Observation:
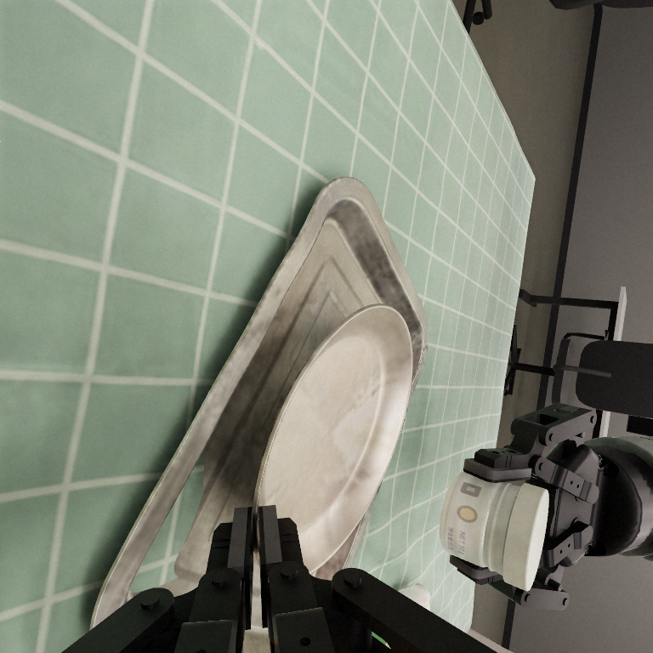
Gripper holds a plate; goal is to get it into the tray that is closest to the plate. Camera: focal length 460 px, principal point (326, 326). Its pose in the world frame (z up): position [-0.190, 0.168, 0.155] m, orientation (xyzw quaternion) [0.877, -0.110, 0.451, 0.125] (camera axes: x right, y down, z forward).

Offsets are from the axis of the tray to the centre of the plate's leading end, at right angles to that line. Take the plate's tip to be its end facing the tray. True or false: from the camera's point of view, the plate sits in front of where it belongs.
True
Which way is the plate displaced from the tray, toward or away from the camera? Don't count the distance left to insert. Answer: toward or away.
toward
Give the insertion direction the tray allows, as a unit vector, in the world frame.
[0.00, 0.00, -1.00]
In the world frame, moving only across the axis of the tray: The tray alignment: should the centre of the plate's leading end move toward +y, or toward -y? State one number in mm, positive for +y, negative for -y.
-16.0
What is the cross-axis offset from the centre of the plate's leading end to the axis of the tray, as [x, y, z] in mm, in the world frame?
[17.3, -16.0, 0.0]
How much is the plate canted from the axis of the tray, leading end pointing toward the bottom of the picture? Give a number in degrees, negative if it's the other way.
-7
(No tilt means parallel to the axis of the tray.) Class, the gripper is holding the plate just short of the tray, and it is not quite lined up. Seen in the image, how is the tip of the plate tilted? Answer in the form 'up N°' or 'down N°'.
up 7°
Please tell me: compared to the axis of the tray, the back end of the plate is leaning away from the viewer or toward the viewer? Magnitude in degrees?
5 deg away
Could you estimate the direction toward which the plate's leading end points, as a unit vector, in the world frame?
[0.00, 0.15, -0.99]
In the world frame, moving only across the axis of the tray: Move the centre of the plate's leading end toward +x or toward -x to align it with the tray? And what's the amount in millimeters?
17.3 mm +x
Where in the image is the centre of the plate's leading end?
(330, 431)
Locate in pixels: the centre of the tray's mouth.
(326, 434)
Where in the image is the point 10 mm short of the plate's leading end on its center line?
(346, 439)
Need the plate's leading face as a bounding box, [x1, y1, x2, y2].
[256, 327, 382, 537]
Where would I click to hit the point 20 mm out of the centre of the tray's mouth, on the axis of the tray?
(356, 444)
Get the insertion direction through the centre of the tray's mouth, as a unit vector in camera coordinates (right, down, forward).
[-0.82, -0.12, 0.56]
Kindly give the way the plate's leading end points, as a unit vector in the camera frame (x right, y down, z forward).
[-0.82, -0.26, 0.51]
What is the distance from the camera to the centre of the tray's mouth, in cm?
26.8 cm
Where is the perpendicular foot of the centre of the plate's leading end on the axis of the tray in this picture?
(350, 442)
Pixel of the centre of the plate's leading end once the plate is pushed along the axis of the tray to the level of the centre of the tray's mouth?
(305, 424)
